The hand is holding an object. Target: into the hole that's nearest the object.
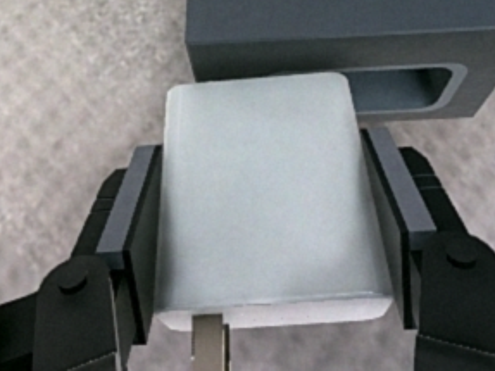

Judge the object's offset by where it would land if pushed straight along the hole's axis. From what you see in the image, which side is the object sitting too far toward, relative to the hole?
The left

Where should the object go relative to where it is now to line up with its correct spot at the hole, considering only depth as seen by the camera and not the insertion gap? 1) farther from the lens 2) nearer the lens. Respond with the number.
1

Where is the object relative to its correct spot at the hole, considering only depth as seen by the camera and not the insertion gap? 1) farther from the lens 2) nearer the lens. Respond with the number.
2

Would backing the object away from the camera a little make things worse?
No

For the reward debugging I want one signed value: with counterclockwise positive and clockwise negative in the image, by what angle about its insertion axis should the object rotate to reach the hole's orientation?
-2°

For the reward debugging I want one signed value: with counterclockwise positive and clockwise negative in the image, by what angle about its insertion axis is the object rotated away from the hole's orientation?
2°

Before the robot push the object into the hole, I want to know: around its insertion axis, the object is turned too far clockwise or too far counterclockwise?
Too far counterclockwise

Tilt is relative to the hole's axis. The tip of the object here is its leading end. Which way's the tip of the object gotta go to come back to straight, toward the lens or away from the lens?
Toward

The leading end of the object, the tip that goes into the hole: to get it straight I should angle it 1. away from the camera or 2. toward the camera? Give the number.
2
